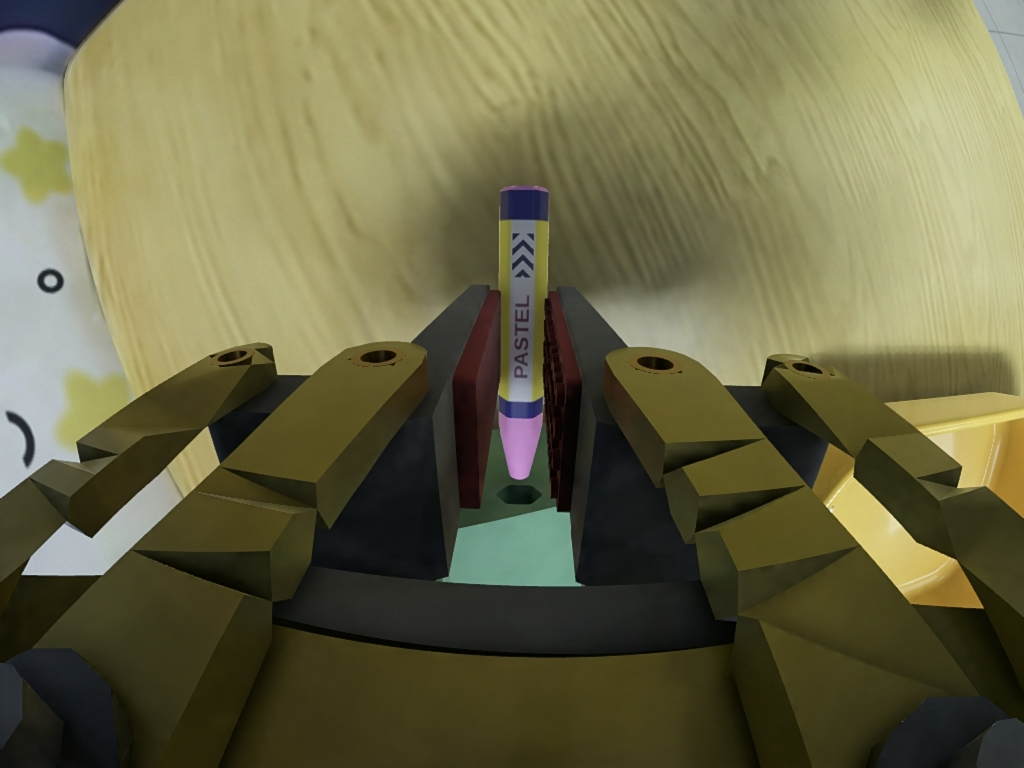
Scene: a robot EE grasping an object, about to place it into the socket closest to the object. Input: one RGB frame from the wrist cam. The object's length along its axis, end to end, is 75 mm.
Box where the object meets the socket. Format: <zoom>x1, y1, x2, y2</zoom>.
<zoom>420, 300, 680, 560</zoom>
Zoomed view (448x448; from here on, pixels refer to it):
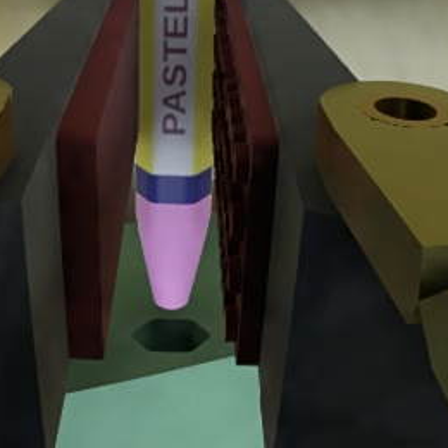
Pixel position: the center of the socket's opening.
(171, 335)
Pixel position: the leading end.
(171, 303)
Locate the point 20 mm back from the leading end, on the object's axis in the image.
(173, 187)
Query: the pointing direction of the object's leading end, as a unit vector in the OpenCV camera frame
[-0.01, 0.95, 0.31]
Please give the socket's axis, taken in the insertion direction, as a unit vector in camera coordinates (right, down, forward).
[0.00, 0.97, 0.24]
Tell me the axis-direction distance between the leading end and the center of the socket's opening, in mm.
4.1 mm
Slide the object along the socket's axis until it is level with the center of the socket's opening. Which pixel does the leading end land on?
(170, 326)
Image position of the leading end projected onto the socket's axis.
(171, 312)
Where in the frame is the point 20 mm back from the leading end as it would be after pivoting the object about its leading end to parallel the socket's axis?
(171, 184)
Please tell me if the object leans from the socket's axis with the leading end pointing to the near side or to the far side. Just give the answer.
far side
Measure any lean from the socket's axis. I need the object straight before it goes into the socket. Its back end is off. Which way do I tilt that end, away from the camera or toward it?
Away from the camera.
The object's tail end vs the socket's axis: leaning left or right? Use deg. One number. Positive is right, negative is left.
1
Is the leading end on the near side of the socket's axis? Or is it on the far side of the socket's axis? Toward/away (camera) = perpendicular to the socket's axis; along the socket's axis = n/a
far side
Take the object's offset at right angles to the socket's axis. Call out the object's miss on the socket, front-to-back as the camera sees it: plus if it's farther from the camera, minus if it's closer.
+3.1 mm
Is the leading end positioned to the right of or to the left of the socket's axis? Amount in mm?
left, 0.1 mm
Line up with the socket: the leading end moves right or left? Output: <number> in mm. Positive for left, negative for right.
-0.1
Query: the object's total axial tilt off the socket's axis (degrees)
4°
